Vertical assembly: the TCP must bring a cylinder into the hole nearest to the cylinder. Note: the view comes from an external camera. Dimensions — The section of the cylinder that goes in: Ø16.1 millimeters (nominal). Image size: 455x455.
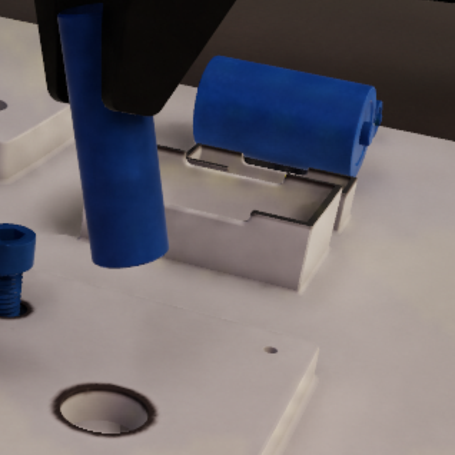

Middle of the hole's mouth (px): x=104, y=409
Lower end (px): x=131, y=257
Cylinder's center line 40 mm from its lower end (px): x=104, y=56
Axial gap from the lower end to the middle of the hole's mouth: 32.1 mm
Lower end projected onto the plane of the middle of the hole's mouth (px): x=115, y=396
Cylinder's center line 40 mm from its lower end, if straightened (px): x=153, y=60

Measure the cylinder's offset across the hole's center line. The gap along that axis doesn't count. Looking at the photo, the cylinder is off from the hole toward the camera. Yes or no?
No

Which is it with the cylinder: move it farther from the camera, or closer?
Move it closer to the camera, 5.6 mm.

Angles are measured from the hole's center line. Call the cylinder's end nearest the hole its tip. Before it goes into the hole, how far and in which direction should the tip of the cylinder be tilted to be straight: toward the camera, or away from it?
5° away from the camera

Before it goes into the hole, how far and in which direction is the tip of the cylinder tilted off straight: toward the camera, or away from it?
5° toward the camera

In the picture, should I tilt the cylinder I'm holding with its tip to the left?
Yes
